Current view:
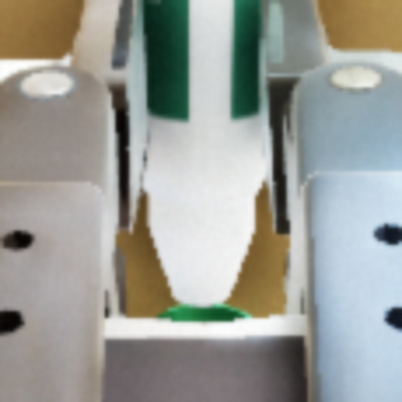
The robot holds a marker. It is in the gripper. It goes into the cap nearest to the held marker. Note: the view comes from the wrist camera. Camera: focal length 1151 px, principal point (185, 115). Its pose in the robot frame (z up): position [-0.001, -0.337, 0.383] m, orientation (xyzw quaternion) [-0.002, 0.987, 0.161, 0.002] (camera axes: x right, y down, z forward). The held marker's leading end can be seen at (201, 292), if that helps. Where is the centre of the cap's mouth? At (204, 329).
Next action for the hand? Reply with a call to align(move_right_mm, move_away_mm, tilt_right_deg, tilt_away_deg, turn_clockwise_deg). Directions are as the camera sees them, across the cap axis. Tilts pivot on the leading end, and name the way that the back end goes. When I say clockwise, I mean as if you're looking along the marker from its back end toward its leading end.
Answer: align(0.5, -0.3, 0, -1, 0)
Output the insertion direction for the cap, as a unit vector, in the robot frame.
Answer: [0.00, 1.00, 0.00]
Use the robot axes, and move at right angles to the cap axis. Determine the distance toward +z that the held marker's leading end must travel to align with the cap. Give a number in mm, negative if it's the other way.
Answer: 0
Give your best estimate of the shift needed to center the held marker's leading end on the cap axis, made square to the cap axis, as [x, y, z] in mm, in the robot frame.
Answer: [-0.5, 0.0, 0.3]
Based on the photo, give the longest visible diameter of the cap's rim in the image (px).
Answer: 102 px
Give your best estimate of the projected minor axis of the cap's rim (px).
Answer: 51 px
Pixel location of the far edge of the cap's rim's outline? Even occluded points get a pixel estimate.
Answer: (204, 304)
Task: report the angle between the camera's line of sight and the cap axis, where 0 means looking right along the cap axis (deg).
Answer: 60.7°
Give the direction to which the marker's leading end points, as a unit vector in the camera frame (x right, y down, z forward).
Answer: [0.00, 0.95, 0.31]
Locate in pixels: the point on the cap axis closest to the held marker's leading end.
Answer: (204, 293)
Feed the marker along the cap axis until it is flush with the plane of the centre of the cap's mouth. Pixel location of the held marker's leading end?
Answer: (201, 328)
